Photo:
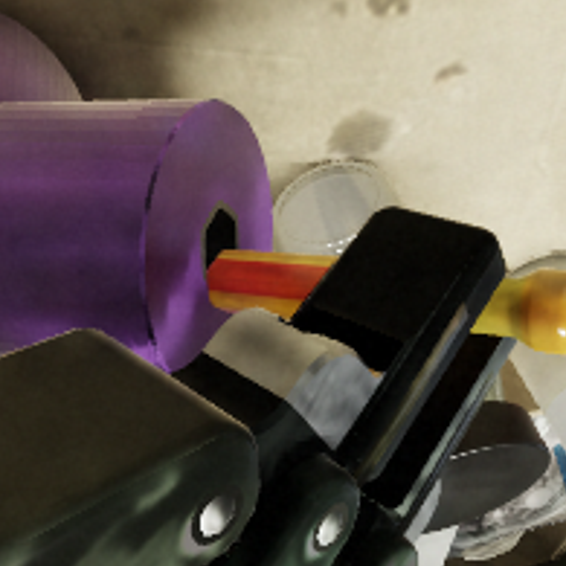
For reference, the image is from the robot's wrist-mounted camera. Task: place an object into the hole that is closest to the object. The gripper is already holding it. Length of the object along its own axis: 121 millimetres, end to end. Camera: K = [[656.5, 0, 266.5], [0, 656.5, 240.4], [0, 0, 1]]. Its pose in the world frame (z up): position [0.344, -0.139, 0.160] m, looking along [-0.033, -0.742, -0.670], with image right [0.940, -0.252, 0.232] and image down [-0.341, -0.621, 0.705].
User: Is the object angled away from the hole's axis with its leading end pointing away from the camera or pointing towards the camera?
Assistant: away
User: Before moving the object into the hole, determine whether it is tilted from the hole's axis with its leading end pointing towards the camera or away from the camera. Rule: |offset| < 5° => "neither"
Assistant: away
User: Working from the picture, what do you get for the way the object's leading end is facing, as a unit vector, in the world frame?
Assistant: [-0.77, -0.20, -0.60]
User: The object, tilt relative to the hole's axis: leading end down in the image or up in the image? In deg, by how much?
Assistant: 0.5° down
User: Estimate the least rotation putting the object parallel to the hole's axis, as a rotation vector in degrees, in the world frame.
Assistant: [6, 8, -10]
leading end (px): (223, 280)
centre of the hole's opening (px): (221, 245)
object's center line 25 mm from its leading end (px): (341, 291)
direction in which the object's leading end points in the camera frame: [-0.81, -0.04, 0.58]
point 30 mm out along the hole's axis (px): (377, 257)
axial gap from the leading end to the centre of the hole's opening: 1.8 mm
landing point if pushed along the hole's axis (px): (214, 279)
